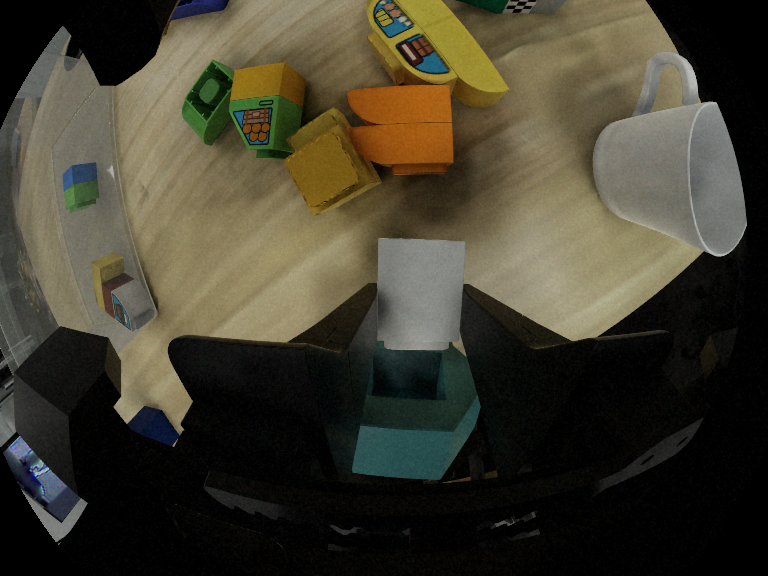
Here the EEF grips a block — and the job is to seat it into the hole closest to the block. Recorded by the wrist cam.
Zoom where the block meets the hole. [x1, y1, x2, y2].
[310, 210, 550, 450]
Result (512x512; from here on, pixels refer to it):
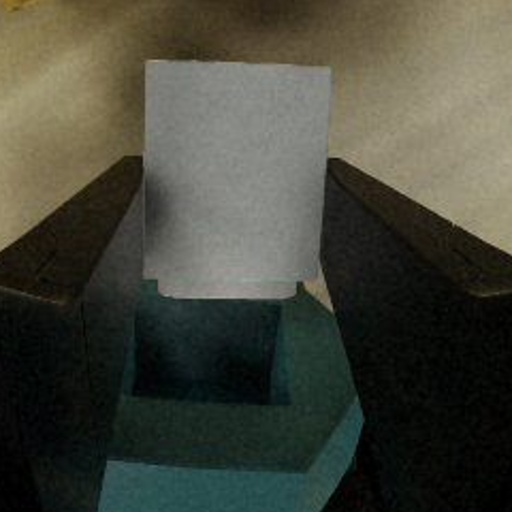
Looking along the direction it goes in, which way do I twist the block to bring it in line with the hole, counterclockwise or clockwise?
Twist it 5° clockwise.
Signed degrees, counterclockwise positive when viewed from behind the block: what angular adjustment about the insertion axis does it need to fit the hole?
-5
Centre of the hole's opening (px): (203,345)
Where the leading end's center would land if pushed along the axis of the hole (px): (219,336)
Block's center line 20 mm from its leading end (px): (228,179)
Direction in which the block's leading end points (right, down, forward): [-0.02, 0.98, 0.18]
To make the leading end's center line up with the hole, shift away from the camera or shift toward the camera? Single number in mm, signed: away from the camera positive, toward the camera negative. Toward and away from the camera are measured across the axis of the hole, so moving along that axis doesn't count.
-4
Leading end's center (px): (223,274)
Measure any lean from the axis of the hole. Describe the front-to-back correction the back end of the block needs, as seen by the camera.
Leaning toward the camera
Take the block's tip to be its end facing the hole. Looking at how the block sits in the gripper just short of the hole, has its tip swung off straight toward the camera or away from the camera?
Its tip has swung 11° toward the camera.
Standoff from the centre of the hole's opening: 16 mm
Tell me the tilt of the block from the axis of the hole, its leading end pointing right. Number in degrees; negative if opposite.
1
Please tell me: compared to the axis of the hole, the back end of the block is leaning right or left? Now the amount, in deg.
1 degree left
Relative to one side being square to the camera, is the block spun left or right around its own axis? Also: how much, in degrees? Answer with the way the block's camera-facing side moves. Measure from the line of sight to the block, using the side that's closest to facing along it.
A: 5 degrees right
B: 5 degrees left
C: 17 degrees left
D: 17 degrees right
A
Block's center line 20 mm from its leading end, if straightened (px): (229,185)
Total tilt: 11 degrees
